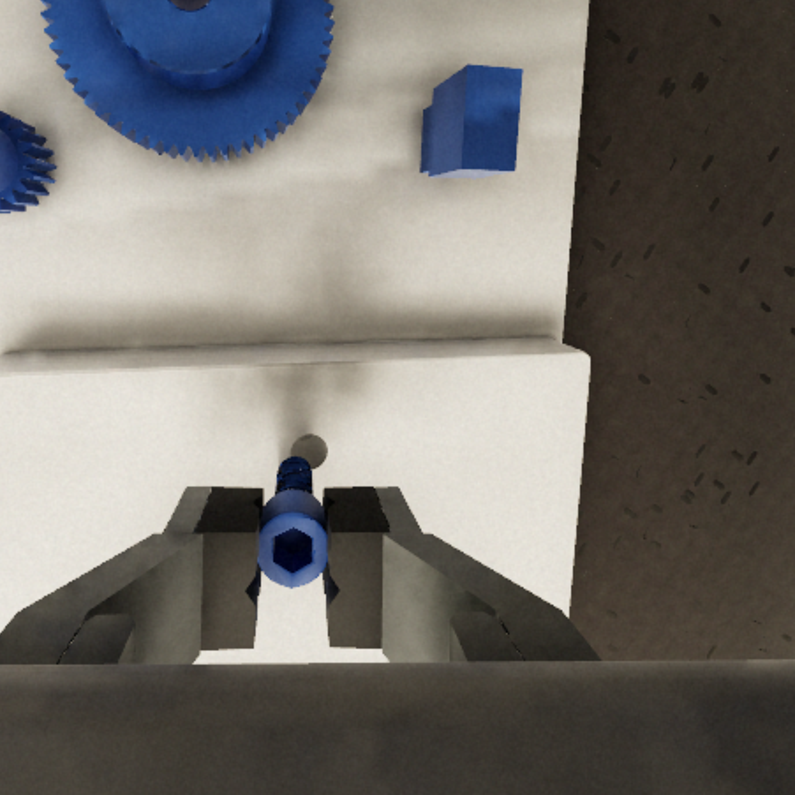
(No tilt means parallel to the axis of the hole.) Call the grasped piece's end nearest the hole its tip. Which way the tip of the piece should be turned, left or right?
It should be turned to the left.
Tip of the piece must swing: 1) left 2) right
1
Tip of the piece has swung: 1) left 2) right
2
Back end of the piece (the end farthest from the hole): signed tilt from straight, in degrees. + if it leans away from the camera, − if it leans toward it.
-9.3°
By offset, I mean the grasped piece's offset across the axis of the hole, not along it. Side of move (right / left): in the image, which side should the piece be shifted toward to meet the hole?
Right
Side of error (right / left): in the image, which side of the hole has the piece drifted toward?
Left
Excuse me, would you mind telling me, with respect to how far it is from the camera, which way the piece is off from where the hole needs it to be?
Too far from the camera
